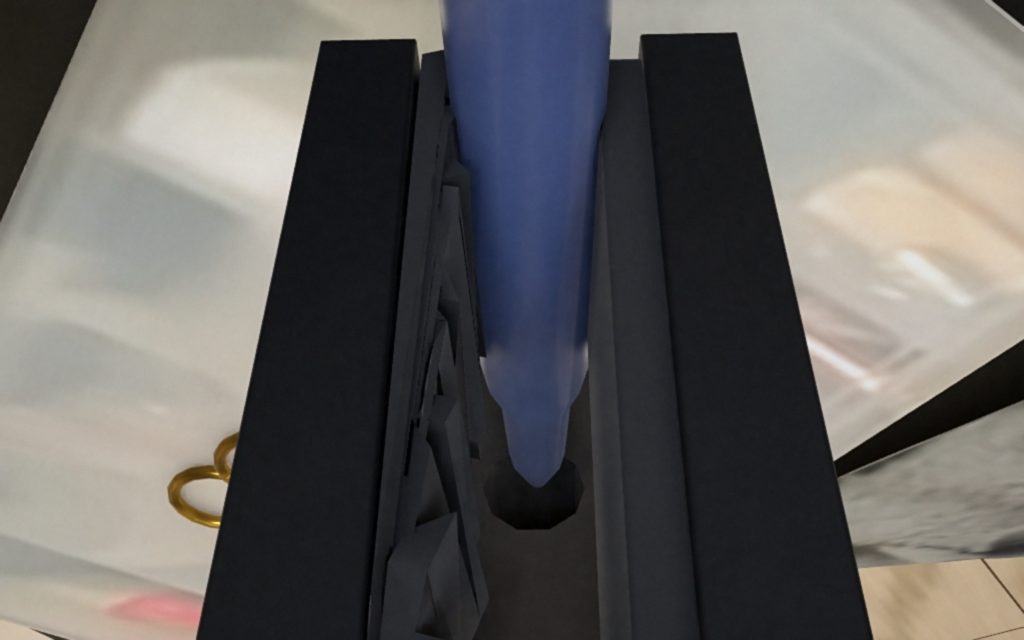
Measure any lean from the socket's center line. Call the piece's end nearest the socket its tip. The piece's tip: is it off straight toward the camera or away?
Away, by 13°.
